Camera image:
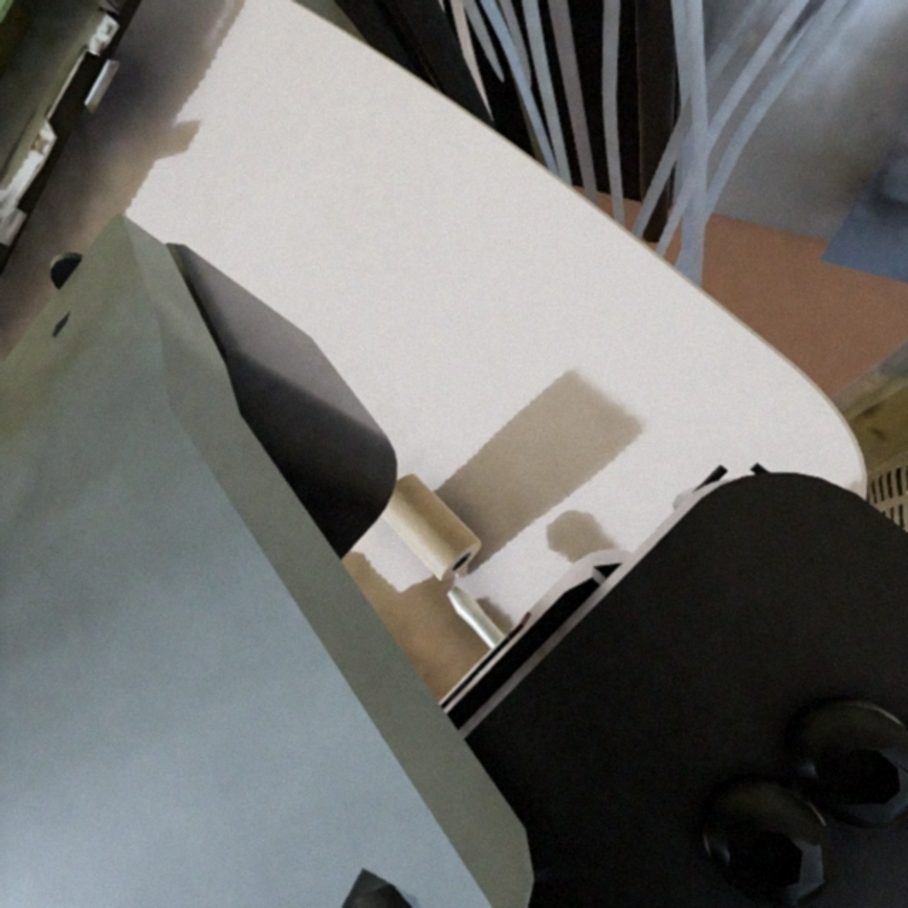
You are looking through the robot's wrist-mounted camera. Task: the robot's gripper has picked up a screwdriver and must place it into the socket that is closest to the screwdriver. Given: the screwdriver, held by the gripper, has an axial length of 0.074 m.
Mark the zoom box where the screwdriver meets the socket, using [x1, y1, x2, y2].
[390, 510, 540, 660]
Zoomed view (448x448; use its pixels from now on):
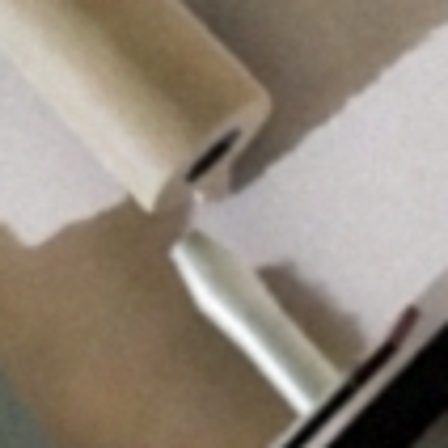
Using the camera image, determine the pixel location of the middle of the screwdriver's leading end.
[184, 241]
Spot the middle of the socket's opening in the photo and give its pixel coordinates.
[212, 156]
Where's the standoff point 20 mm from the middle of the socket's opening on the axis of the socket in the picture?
[382, 336]
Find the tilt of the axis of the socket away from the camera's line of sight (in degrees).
78
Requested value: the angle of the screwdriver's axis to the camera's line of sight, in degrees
79
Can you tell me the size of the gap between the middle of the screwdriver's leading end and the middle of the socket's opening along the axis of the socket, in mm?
2.5
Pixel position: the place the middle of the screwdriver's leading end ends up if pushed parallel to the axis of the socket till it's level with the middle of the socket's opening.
[165, 220]
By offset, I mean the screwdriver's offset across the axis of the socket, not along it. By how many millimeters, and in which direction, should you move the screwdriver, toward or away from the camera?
5.2 mm toward the camera
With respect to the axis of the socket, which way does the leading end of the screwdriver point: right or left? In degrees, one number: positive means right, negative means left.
1
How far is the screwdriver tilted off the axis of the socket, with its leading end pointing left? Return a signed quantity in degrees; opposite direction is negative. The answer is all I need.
-1
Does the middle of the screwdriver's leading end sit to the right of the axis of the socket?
No
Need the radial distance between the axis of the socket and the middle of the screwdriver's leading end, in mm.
8.4
